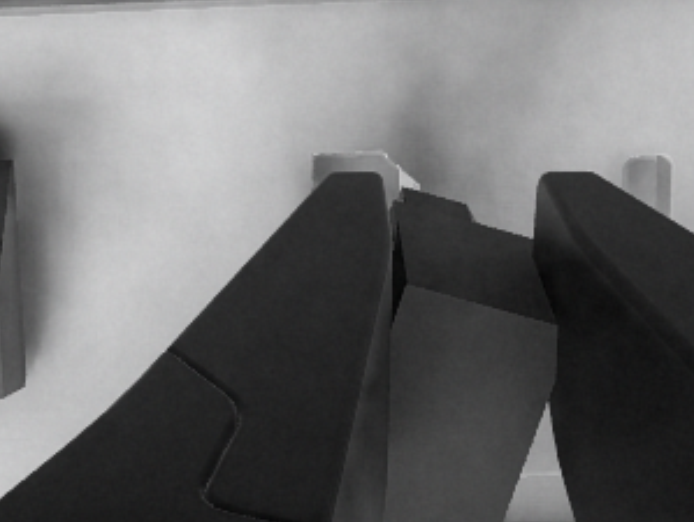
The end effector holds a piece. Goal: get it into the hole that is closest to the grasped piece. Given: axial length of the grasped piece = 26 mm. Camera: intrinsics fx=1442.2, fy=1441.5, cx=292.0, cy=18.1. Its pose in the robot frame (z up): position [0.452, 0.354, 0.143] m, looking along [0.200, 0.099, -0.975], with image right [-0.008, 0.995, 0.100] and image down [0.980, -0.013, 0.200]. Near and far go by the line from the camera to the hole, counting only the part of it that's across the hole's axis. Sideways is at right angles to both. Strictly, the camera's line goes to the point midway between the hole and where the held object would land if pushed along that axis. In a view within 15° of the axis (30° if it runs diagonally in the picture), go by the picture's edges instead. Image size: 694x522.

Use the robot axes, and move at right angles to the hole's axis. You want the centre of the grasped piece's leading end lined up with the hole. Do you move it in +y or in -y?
-y
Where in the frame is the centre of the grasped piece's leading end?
[416, 282]
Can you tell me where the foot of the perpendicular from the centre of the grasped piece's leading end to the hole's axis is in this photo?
[380, 286]
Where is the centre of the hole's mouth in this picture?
[363, 245]
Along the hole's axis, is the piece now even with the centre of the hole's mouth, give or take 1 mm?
no
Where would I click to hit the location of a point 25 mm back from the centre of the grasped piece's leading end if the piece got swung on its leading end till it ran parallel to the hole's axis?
[481, 415]
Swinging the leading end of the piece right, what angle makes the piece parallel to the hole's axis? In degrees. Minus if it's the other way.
-7
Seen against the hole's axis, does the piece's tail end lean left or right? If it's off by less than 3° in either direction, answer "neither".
left
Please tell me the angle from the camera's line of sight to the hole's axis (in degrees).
22°
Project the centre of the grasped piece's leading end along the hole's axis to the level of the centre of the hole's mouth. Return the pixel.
[397, 242]
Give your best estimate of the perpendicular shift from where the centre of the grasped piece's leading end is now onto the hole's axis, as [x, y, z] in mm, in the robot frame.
[0.2, -3.2, 0.0]
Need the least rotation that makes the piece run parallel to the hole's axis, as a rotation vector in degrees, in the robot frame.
[-6, -3, 0]
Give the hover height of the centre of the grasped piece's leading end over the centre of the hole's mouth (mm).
10.2 mm
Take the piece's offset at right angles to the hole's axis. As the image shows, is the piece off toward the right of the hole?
Yes
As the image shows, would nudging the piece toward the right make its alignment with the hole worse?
Yes
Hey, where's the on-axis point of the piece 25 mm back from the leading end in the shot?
[442, 430]
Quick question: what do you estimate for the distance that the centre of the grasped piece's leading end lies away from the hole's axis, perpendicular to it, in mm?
3.2 mm
